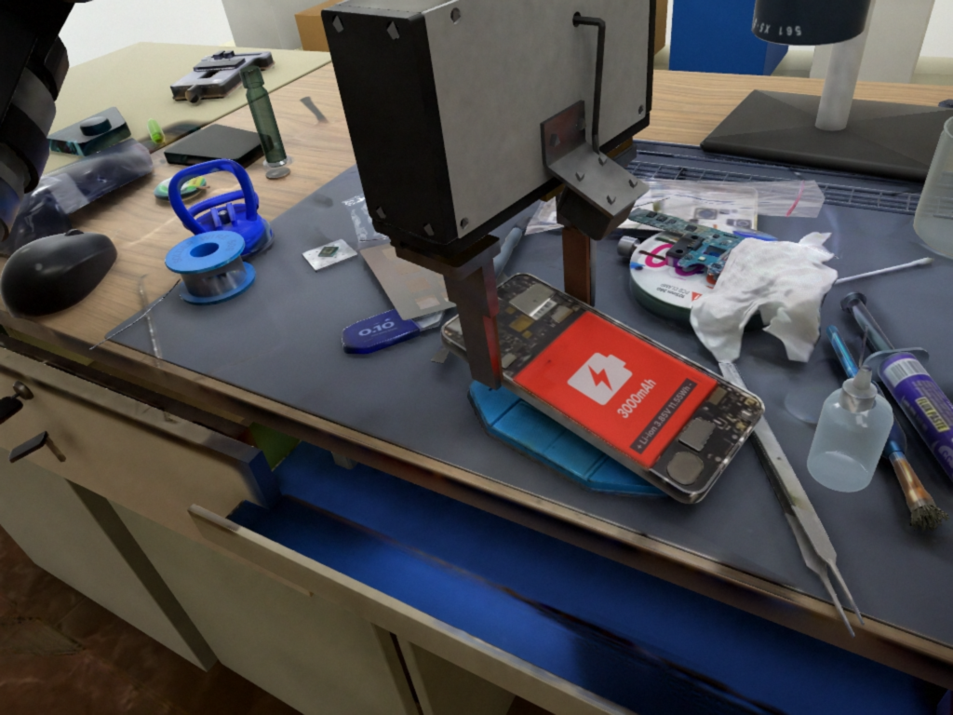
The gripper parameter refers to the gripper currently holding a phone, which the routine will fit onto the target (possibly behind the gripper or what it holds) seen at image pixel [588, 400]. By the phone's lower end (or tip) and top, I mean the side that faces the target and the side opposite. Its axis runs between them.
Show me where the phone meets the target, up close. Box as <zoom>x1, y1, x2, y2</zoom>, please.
<zoom>310, 140, 880, 710</zoom>
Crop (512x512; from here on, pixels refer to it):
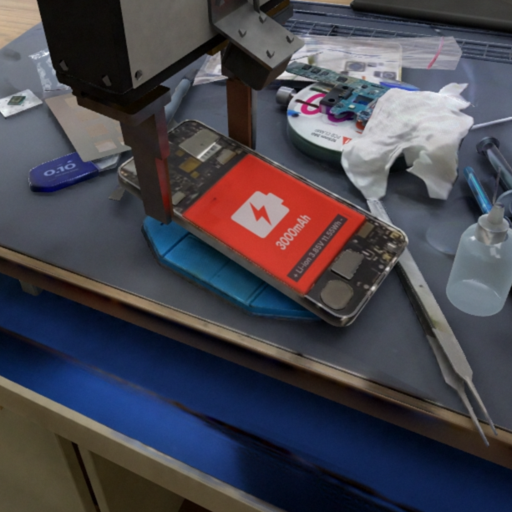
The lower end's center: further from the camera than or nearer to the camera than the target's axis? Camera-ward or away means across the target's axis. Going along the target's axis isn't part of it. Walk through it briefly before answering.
Lower end at (254, 212), target at (250, 233)
Gap along the axis ≈ 20.2 mm
Pushed straight on, it lands at (254, 238)
Its miss has a component of 4.6 px nearer to the camera
Scale that way ≈ 1.17 px/mm
Offset = 4.6 / 1.17 = 3.9 mm
Answer: nearer
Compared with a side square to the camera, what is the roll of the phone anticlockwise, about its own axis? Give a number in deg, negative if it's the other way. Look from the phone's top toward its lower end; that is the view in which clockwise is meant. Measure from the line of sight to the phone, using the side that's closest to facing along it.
-25
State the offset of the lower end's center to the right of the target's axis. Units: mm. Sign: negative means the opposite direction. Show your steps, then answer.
Lower end at (254, 212), target at (250, 233)
Gap along the axis ≈ 20.2 mm
Pushed straight on, it lands at (254, 238)
Its miss has a component of 3.9 px to the right
Scale that way ≈ 1.72 px/mm
Offset = 3.9 / 1.72 = 2.3 mm
Answer: 2.3
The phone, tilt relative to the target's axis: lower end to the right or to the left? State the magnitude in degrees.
8 deg left
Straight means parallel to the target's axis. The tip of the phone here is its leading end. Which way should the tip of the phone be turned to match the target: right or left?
Right
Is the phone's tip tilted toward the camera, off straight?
No.
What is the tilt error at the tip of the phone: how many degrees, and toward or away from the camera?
7° away from the camera
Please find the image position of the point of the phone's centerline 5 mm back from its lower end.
(255, 206)
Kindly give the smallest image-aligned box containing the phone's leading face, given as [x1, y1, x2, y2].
[111, 122, 409, 334]
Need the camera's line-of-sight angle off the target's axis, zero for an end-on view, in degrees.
47
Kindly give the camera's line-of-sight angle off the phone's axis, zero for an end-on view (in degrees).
43
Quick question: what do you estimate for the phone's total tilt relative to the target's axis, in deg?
11
